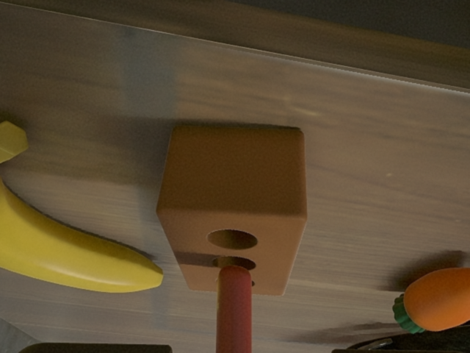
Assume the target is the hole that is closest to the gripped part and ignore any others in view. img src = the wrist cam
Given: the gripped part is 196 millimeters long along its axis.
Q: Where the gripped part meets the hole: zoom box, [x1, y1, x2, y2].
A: [180, 193, 340, 353]
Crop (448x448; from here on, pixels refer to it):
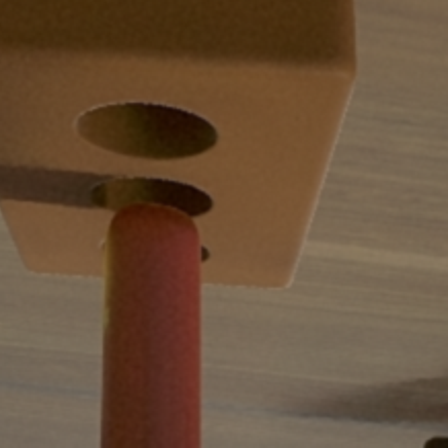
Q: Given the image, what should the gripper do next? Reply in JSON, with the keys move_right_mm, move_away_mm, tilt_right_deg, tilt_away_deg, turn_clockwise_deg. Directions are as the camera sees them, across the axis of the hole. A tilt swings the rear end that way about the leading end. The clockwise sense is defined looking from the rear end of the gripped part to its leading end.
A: {"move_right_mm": -0.5, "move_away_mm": 2.1, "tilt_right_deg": 1, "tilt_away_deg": 3, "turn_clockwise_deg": 0}
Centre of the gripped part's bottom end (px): x=153, y=209
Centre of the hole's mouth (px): x=150, y=199
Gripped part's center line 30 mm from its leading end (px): x=134, y=405
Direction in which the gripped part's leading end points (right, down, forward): [0.09, -0.80, 0.59]
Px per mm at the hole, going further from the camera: 2.1
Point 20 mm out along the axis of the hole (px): x=141, y=325
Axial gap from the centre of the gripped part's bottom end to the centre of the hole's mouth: 2.3 mm
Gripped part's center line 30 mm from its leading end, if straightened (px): x=138, y=408
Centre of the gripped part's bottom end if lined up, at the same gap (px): x=149, y=213
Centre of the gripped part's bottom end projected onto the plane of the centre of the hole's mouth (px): x=154, y=195
